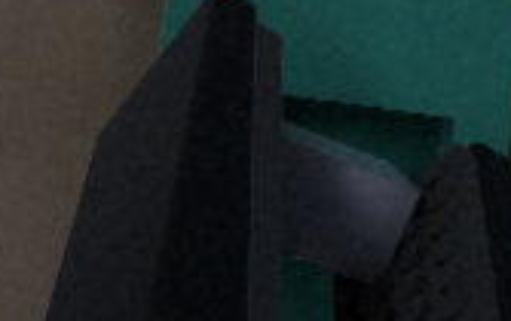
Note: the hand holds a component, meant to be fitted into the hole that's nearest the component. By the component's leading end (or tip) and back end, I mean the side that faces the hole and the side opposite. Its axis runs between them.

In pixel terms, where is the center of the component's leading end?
(277, 172)
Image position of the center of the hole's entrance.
(354, 155)
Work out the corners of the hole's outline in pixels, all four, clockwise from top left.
(267, 92), (455, 118), (441, 217), (252, 191)
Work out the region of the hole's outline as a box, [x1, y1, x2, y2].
[252, 92, 455, 217]
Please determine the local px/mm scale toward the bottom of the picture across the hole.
9.2
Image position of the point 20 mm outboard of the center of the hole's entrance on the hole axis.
(381, 171)
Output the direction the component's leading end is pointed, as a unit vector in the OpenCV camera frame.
[-0.24, -0.15, 0.96]
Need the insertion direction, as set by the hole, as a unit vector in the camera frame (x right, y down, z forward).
[-0.10, 0.02, 0.99]
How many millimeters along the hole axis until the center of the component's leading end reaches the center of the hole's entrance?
Can't tell exactly when looking along the axis: roughly 2 to 24 mm. A look from the side would help.
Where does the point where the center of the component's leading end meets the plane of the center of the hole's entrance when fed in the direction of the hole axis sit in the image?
(259, 155)
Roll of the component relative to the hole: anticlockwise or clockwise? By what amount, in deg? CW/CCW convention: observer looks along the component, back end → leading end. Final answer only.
15° clockwise
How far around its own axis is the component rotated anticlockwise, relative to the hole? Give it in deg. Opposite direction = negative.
-15
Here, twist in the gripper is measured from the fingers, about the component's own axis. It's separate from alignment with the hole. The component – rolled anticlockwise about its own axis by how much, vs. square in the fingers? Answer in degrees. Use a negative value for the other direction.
9
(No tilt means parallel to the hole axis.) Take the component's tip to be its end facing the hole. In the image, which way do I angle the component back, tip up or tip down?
Tip down
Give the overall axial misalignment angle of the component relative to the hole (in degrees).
12
